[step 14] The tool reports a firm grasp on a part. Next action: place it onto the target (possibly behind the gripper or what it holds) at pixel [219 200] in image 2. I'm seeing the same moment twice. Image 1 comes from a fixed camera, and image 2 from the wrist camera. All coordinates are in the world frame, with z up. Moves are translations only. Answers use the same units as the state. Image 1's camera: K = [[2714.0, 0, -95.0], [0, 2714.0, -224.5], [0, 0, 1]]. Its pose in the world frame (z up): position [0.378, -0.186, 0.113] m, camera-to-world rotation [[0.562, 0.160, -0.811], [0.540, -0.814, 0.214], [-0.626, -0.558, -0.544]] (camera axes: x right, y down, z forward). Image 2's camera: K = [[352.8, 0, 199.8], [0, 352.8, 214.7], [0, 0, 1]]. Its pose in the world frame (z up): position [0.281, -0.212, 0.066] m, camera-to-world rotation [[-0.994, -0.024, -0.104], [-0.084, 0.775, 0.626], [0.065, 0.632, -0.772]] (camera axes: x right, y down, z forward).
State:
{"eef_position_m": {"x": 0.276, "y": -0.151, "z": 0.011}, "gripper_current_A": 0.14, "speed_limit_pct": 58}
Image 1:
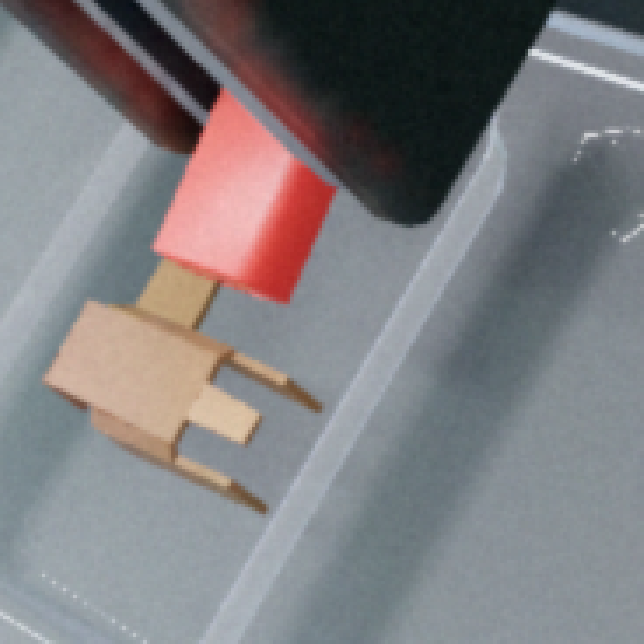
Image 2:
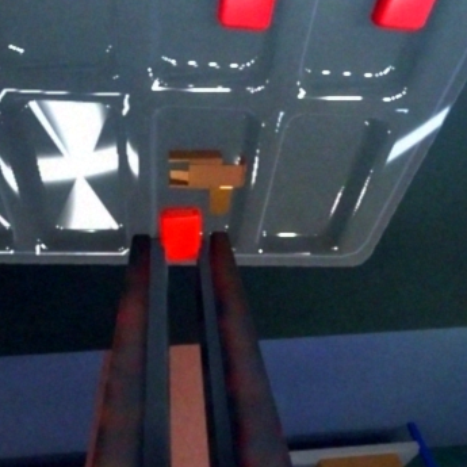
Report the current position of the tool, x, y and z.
{"x": 0.276, "y": -0.151, "z": 0.011}
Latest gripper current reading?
0.14 A
